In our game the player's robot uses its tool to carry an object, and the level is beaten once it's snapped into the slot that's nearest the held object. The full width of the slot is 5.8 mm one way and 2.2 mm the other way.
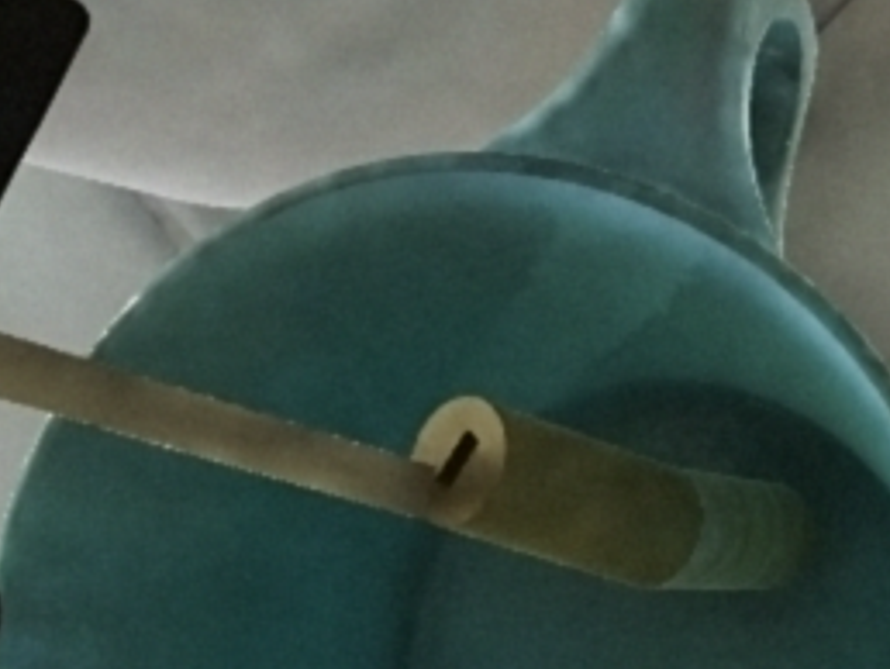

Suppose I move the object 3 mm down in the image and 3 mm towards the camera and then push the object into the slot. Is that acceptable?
Not yet. That move goes the wrong way. Tilt the object's rear end 2° away from the camera, pivoting on its leading end. Roll it 22° clockwise, as seen from its rear end. Shift the object 3 mm up in the image and 3 mm towards the camera. Then slide it straight in.
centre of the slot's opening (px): (456, 461)
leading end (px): (424, 492)
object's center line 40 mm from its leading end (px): (77, 388)
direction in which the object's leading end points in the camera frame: [0.67, 0.19, 0.72]
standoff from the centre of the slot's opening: 0 mm
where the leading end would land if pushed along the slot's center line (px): (424, 492)
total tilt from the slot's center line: 2°
